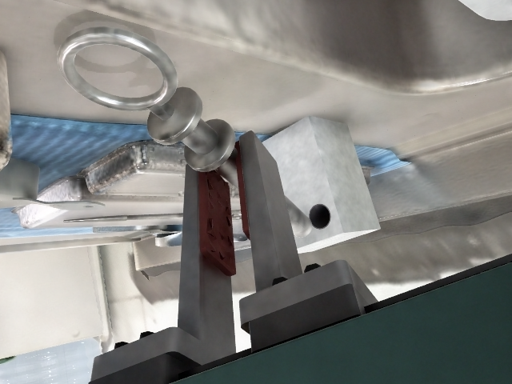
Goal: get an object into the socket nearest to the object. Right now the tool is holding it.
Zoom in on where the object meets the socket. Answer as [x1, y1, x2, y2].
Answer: [260, 180, 360, 280]
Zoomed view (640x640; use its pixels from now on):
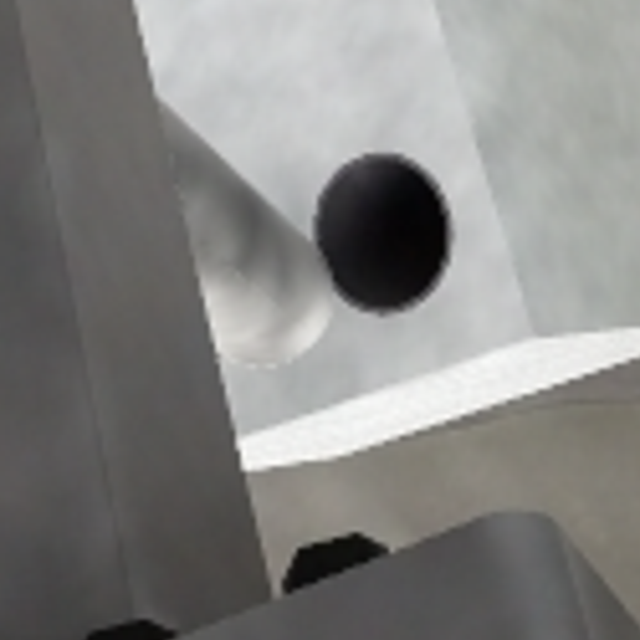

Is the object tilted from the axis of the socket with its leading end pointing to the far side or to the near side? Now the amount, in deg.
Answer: 13° to the far side

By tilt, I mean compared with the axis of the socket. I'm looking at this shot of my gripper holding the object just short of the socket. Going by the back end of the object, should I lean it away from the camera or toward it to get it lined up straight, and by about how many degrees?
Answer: Away from the camera, 13°

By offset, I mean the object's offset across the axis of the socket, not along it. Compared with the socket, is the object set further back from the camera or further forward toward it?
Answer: Further forward

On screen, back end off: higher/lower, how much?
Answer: Higher, 22°

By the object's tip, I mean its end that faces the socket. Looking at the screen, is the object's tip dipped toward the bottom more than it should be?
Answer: Yes
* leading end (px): (275, 306)
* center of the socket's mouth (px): (381, 233)
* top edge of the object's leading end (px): (281, 240)
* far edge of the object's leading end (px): (211, 305)
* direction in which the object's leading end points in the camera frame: [0.48, 0.40, 0.78]
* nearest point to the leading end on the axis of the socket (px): (231, 242)
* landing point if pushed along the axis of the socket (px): (425, 293)
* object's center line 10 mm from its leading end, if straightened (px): (186, 314)
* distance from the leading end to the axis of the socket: 5.8 mm
